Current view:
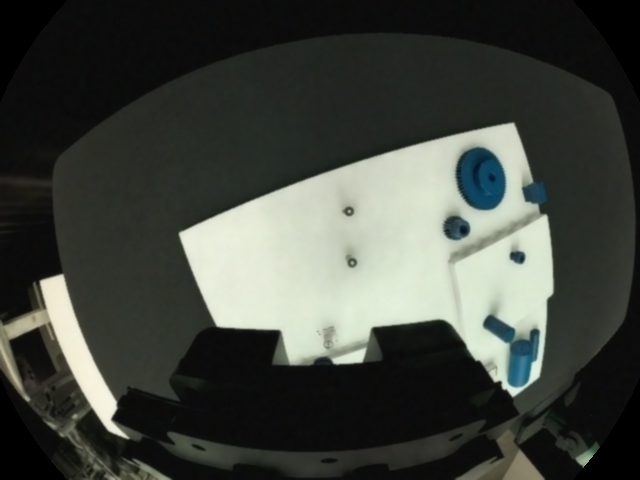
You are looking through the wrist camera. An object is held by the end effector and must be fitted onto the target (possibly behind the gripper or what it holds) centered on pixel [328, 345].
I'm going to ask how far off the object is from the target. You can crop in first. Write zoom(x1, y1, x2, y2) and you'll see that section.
zoom(260, 290, 360, 390)
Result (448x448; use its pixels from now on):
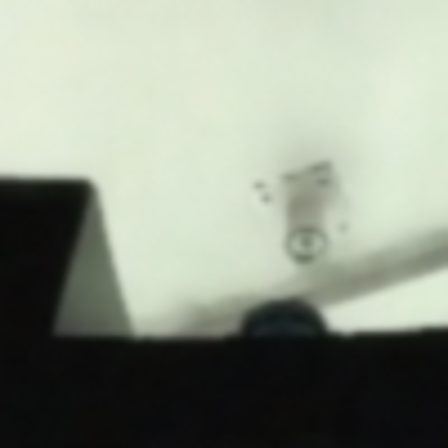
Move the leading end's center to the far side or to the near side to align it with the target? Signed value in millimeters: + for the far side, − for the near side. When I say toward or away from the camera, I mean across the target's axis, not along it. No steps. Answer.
11.3
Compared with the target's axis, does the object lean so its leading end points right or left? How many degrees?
Hard to tell from this view: probably between 6.0° left and 24.0° right. I'd look again from closer, or from another side.
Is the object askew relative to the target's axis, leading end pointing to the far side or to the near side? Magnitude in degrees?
Can't tell exactly from this view: somewhere between 17.0° to the near side and 13.0° to the far side. I'd look again from closer, or from another side.
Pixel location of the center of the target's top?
[307, 247]
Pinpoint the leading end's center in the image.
[283, 333]
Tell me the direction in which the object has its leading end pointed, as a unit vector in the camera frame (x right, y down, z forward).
[-0.01, -0.14, 0.99]
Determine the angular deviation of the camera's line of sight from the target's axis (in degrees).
30.6°
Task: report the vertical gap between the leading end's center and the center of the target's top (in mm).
45.6 mm
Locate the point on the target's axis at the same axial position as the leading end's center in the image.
[318, 387]
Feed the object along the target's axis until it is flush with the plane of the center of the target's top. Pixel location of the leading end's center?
[278, 199]
